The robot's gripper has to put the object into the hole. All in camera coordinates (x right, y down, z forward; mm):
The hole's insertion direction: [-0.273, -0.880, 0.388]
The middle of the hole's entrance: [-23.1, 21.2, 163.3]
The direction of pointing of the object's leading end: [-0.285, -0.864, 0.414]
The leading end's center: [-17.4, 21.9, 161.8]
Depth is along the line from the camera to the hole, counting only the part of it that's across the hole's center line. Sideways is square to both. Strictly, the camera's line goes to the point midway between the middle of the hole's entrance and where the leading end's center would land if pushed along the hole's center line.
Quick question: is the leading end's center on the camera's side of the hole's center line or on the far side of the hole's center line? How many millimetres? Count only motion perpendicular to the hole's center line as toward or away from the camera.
camera's side, 1 mm
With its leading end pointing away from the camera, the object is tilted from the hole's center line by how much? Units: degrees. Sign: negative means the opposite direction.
+2
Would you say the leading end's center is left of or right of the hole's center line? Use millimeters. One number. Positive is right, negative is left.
+5
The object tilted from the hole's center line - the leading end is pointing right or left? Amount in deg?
left, 1°
